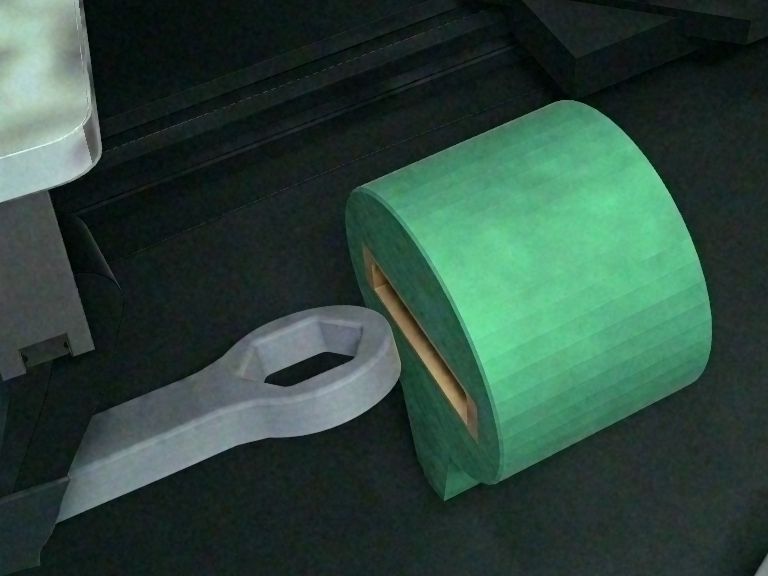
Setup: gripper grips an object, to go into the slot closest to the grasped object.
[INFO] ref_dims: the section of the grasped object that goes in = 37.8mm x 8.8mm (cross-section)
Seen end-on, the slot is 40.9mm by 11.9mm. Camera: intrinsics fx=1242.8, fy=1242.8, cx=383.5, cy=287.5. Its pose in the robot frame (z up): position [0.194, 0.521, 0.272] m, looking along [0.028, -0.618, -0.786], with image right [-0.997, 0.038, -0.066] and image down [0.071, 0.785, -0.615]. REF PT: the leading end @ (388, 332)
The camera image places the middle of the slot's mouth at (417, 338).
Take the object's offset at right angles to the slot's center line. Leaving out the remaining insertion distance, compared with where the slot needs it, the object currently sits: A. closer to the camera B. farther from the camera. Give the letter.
B
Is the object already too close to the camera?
No
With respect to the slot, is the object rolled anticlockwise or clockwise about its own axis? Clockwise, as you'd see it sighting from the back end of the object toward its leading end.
anticlockwise
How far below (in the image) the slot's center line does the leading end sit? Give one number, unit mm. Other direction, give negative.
-3.7
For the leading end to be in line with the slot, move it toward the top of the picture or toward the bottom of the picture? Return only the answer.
down
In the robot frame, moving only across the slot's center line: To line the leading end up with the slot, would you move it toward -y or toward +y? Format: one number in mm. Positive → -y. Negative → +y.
-4.3
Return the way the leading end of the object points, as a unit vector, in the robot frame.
[-0.91, -0.41, -0.02]
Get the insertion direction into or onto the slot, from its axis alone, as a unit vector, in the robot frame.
[-0.90, -0.43, 0.00]
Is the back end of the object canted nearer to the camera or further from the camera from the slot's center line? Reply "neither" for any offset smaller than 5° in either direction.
neither
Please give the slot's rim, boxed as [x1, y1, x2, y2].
[370, 255, 467, 426]
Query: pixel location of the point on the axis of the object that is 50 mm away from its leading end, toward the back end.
(165, 428)
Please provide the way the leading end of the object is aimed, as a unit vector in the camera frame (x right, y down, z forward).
[0.89, -0.38, 0.25]
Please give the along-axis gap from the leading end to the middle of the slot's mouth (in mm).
4.3 mm
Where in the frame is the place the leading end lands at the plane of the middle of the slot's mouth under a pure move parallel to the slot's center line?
(406, 323)
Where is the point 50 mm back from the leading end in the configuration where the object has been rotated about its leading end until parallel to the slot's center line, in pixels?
(168, 434)
